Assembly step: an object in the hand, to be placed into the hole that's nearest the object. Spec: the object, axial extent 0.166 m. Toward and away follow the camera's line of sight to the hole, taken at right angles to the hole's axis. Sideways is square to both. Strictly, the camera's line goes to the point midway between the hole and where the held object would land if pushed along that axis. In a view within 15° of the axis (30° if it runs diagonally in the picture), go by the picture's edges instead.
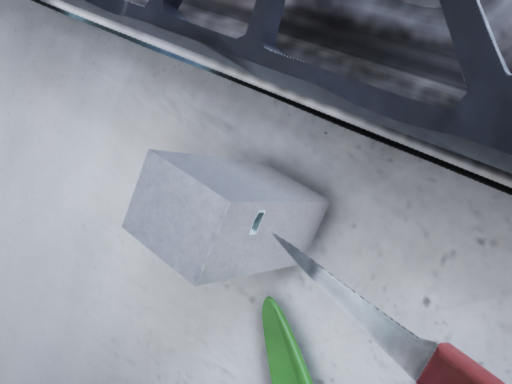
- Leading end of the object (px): (271, 232)
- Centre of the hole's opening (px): (256, 222)
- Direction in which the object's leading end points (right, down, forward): [-0.49, -0.39, 0.78]
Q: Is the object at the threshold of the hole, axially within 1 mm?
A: No
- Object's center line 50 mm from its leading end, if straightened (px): (384, 305)
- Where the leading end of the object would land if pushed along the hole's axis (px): (257, 222)
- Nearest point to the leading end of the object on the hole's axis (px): (271, 232)
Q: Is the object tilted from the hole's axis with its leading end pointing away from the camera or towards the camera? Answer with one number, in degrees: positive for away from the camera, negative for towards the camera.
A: 19.8
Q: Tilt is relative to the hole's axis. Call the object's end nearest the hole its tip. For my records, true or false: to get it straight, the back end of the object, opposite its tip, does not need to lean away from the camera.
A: False
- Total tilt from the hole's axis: 20.6°
